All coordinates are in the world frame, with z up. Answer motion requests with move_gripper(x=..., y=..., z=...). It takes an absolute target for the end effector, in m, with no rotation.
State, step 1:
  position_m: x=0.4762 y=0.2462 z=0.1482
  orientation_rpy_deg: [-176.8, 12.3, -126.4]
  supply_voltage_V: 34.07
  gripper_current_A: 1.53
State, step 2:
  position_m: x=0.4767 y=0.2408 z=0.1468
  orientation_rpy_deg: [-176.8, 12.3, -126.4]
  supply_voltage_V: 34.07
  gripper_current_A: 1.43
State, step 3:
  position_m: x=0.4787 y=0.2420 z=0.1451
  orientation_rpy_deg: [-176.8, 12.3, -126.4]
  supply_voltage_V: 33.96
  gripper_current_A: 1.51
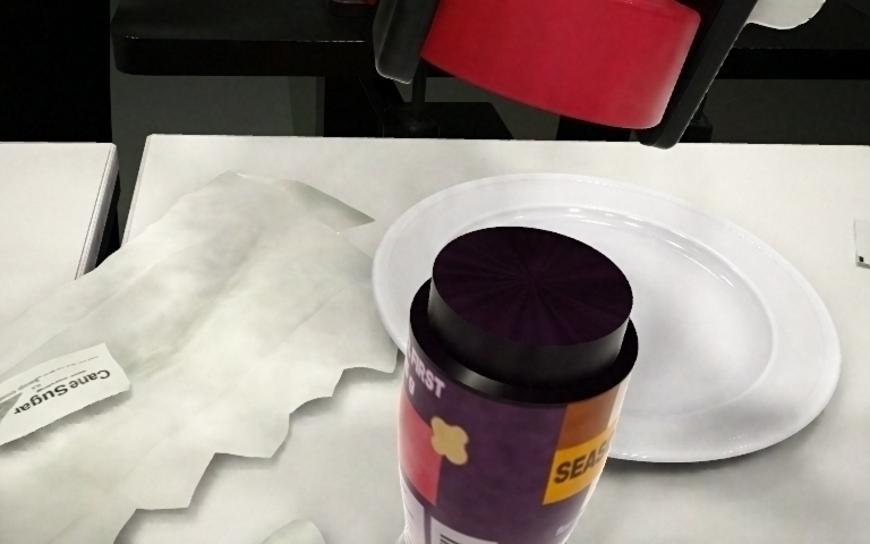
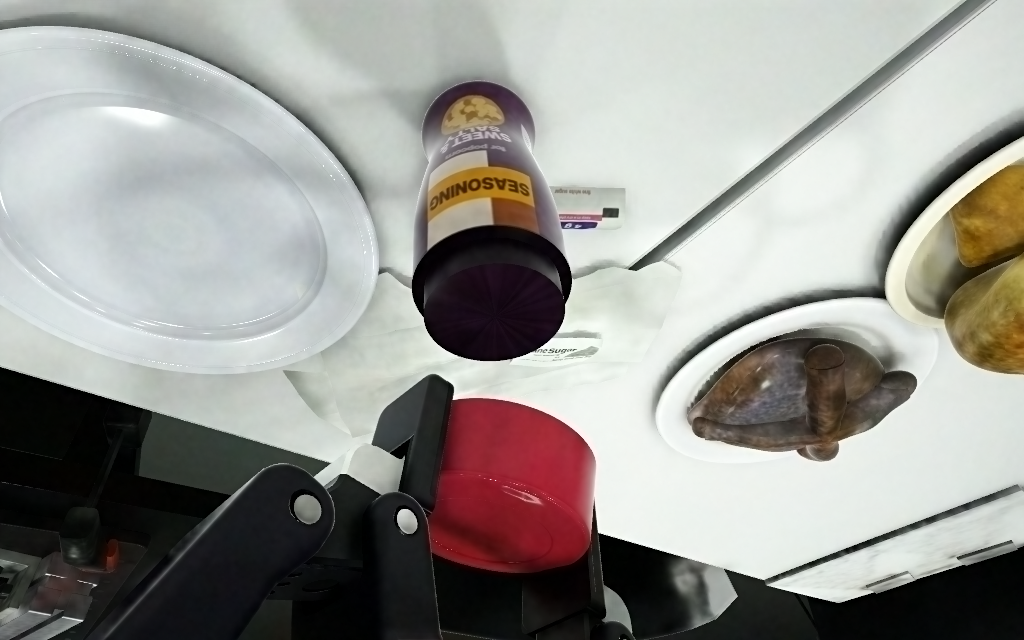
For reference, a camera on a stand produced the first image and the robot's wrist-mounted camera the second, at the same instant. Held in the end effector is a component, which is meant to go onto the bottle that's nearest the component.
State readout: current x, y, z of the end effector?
x=0.4787 y=0.2420 z=0.1451

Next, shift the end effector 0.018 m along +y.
move_gripper(x=0.4787, y=0.2600, z=0.1451)

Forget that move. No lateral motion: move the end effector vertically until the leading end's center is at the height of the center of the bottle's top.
move_gripper(x=0.4787, y=0.2420, z=0.1039)

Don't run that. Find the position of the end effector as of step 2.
x=0.4767 y=0.2408 z=0.1468
